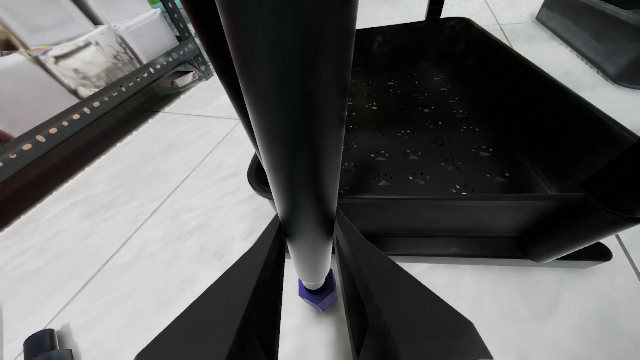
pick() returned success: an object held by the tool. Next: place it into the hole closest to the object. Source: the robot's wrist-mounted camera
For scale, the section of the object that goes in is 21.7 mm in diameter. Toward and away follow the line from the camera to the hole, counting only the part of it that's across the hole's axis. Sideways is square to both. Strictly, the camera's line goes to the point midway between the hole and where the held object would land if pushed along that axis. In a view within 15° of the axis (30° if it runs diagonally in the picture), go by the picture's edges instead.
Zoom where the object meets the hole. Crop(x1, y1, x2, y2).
crop(270, 210, 370, 310)
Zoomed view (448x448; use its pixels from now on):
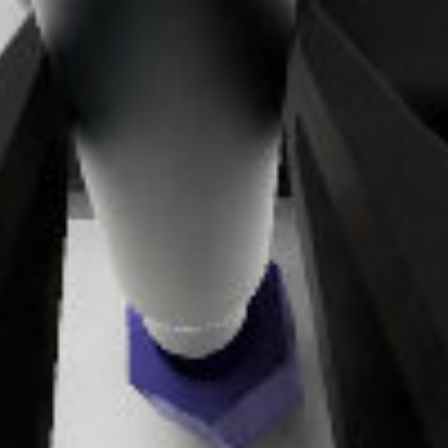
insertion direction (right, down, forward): [0.14, 0.64, 0.76]
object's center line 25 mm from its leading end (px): [190, 260]
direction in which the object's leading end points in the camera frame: [0.00, 0.65, 0.76]
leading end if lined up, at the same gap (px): [192, 299]
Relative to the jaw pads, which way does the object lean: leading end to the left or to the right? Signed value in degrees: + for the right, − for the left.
1
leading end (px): [193, 299]
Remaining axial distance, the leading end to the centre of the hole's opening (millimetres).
Hard to tell at this size: roughly 12 to 35 mm. A closer look would help.
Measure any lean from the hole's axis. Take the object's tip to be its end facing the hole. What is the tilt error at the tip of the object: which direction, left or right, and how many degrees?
Left, 7°
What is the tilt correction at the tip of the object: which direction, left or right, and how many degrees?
Right, 7°
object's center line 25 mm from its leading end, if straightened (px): [171, 261]
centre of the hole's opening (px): [204, 320]
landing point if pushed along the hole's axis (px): [205, 320]
